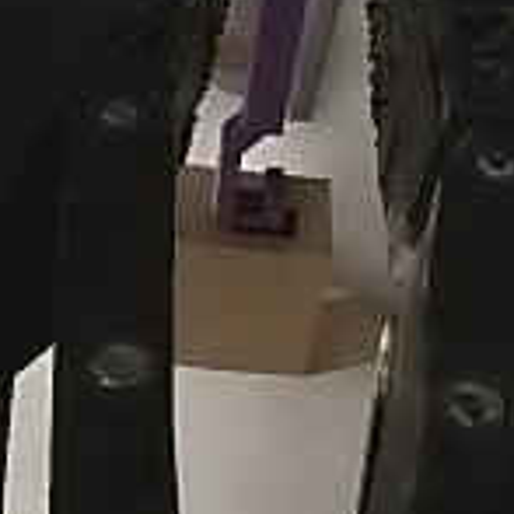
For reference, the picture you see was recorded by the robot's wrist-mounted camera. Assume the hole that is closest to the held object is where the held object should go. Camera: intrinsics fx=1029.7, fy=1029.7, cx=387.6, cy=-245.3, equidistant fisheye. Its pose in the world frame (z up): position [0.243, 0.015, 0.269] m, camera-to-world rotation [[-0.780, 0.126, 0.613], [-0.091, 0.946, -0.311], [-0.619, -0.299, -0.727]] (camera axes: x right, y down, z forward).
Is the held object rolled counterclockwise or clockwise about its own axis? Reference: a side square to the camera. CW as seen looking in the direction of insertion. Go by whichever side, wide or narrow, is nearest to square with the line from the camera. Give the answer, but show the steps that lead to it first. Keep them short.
Across its leading end, its midline runs from [212, 211] to [278, 215]
Square to the camera, that would run from [213, 207] to [278, 218]
So it's rolled about 9° counterclockwise
Answer: Counterclockwise
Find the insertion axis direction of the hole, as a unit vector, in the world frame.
[0.49, 0.75, -0.44]
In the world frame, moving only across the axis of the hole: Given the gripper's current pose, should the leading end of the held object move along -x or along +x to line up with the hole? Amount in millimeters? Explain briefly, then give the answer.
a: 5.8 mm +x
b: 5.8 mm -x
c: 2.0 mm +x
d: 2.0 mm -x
Move right ≈ 4.6 mm, along [-0.71, 0.06, -0.70]
Move farther from the camera ≈ 10.5 mm, along [0.50, -0.66, -0.56]
x: 4.6 × -0.71 + 10.5 × 0.5 = 2.0 mm
Answer: c
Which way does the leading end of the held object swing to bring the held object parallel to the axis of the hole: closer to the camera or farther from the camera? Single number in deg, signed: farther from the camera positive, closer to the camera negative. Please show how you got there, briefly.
If it were straight, the held object would be seen about 41° from end-on
It's seen about 39° from end-on
Its back end leans 41 - 39 = 2° closer to the camera, so its leading end points farther from the camera
Answer: -2
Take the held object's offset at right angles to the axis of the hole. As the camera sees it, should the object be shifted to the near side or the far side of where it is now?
the far side
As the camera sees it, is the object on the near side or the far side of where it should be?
the near side
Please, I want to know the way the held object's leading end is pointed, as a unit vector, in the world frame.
[0.51, 0.73, -0.45]
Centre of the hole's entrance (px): [265, 220]
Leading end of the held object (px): [245, 213]
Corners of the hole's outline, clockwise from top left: [232, 203], [298, 209], [298, 238], [230, 232]
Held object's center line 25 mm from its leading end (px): [258, 139]
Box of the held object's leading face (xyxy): [212, 197, 279, 228]
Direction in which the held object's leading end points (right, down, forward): [-0.19, 0.89, 0.41]
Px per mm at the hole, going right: 4.2
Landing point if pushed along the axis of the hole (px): [240, 251]
